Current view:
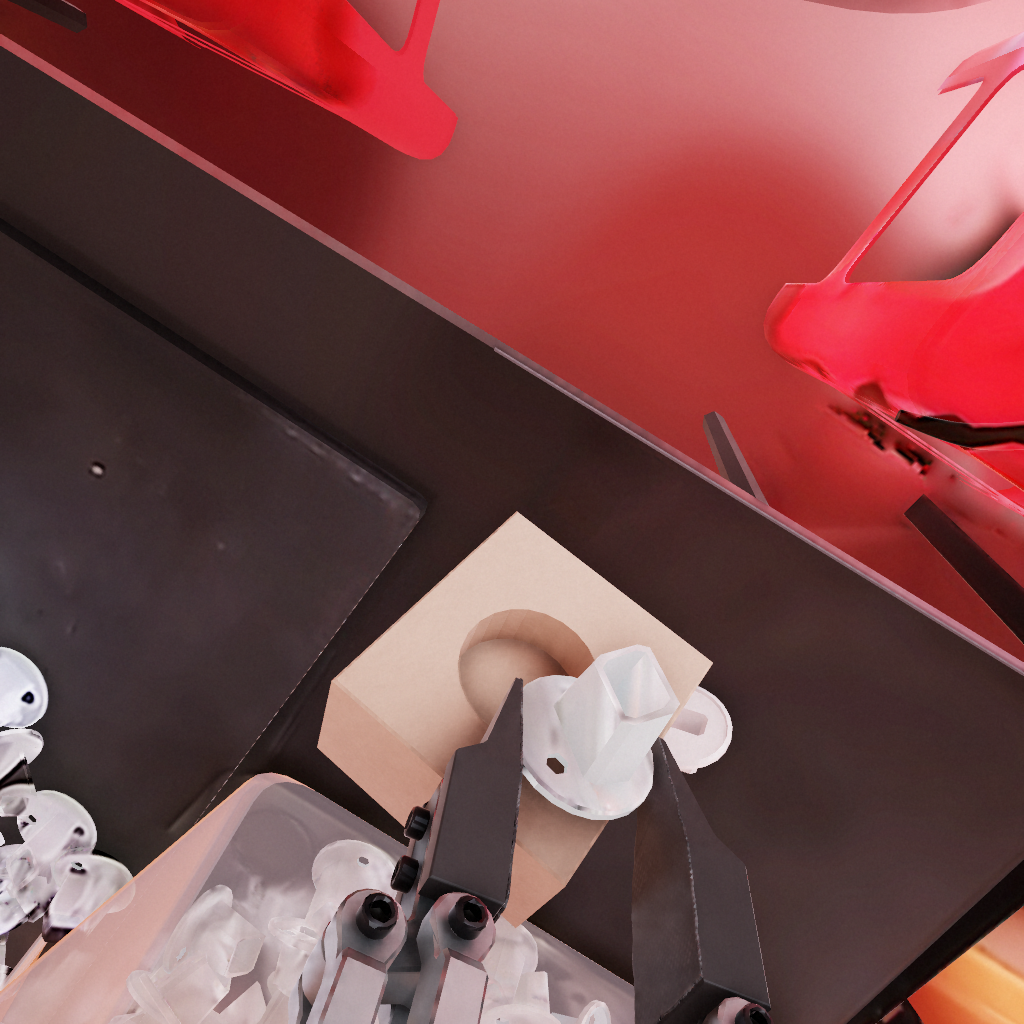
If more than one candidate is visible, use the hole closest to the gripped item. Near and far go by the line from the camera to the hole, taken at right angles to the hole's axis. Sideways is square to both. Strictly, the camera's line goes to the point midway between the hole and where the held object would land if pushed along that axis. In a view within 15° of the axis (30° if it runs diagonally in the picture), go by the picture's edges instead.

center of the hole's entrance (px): [530, 672]
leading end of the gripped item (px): [578, 746]
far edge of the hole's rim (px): [566, 625]
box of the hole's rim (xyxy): [457, 609, 600, 743]
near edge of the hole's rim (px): [489, 726]
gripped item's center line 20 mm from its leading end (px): [623, 690]
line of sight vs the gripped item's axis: 45°
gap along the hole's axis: 7.8 mm
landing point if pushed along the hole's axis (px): [567, 760]

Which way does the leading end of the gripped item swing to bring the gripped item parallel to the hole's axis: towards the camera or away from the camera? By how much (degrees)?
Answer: away, 15°

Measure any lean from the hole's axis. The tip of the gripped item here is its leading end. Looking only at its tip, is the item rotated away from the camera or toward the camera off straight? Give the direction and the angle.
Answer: Toward the camera, 15°

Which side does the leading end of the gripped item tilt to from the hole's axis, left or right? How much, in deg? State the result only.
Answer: left, 1°

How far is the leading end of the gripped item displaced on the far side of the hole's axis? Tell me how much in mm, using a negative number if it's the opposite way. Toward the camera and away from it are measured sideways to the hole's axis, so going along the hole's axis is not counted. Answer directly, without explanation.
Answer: -12.3

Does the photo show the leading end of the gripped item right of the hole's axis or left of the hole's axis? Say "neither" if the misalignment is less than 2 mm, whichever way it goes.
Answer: right

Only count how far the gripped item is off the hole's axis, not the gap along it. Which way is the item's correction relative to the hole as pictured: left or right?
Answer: Left
